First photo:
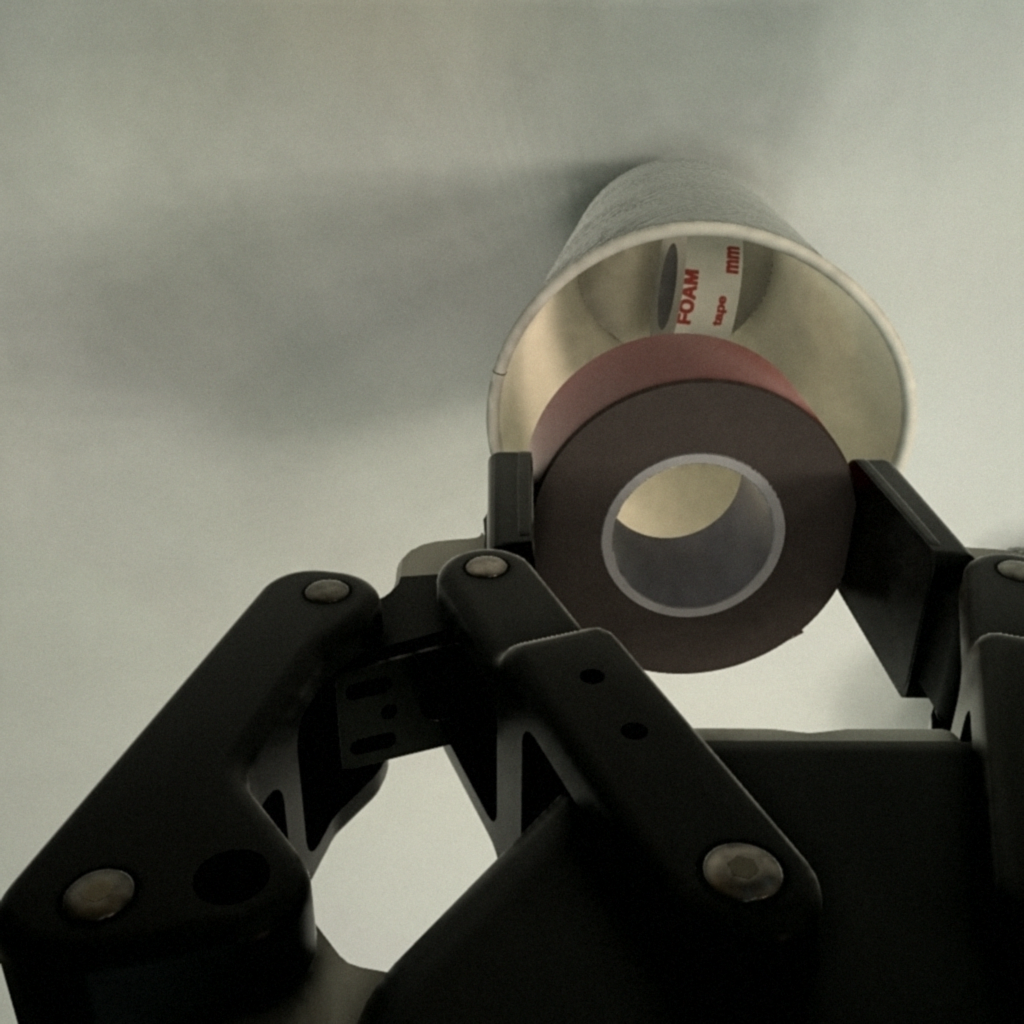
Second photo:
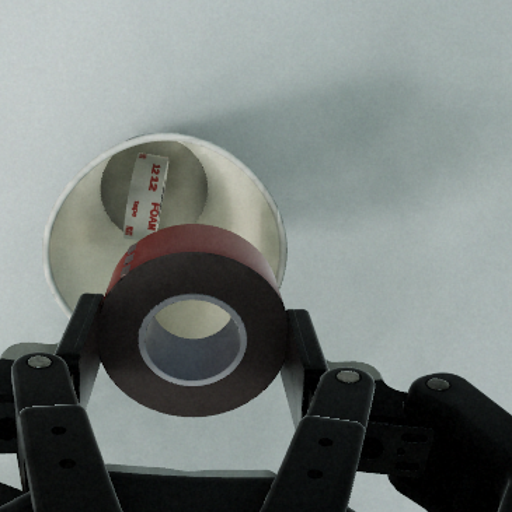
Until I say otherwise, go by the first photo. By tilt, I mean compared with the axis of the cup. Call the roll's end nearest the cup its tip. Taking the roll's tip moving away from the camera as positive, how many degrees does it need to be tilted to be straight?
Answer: -3°
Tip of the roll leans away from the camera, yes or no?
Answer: Yes
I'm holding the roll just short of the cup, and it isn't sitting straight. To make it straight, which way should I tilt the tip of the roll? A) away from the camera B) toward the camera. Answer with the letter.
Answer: B
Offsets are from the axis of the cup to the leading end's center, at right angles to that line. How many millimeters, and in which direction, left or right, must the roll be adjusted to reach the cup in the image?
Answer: 5.5 mm, right
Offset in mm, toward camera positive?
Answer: 6.5 mm
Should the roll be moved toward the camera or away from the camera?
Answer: away from the camera
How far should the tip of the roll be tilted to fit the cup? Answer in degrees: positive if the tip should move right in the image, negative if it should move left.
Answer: +6°
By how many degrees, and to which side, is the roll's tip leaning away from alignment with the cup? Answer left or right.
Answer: 6 degrees, left
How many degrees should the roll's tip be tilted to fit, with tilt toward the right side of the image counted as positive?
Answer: 6°
